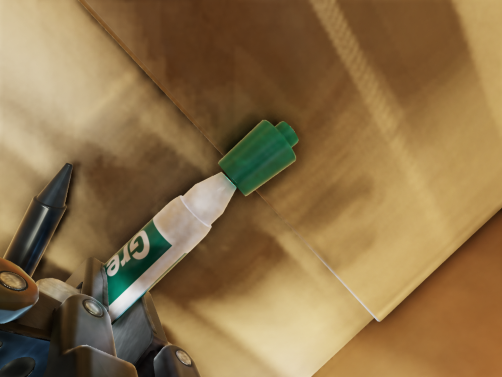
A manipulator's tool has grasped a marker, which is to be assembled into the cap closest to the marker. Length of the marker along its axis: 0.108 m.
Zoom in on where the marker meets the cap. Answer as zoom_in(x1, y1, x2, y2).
zoom_in(150, 150, 290, 290)
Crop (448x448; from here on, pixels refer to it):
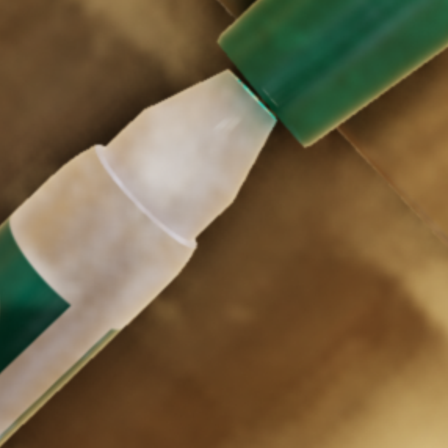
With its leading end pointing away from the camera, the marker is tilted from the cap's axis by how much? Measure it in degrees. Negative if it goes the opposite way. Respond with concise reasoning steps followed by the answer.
Leading end at (252, 94)
30 mm back along its center line: (61, 278)
If it were straight, that would be at (48, 264)
The difference has a component of 0.2 px further from the camera
At about 2.69 px/mm, that's 0.2 / 2.69 = 0.1 mm
Its tail end leans asin(0.1 / 30) = 0° that way
Answer: 0
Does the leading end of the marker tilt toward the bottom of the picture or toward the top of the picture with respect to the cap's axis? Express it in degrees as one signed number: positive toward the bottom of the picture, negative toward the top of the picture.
-4
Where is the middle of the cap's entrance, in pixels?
(261, 94)
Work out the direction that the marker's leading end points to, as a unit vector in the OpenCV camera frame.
[0.72, -0.69, 0.00]
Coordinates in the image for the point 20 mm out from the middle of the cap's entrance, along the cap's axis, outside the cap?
(126, 205)
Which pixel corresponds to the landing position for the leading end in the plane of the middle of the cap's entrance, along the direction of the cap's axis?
(257, 90)
